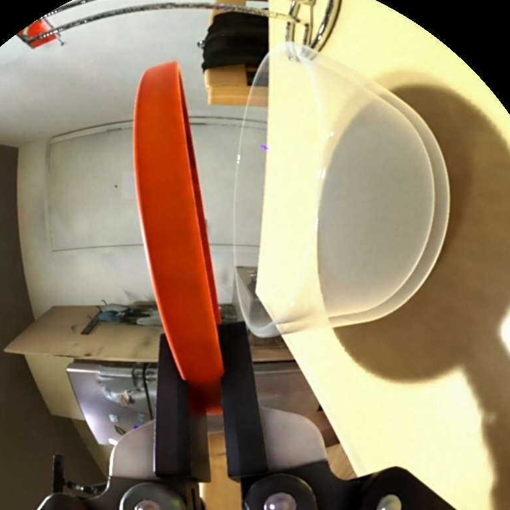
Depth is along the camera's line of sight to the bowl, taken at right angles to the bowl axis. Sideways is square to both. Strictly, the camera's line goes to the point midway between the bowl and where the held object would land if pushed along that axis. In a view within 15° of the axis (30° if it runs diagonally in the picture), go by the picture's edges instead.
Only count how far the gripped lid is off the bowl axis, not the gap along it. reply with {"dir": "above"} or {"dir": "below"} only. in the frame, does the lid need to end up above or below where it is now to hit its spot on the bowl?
{"dir": "above"}
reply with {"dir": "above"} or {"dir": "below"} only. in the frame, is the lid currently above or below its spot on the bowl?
{"dir": "below"}
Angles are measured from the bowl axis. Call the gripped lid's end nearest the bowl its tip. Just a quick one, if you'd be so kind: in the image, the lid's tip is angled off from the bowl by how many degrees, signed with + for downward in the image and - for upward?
-10.6°
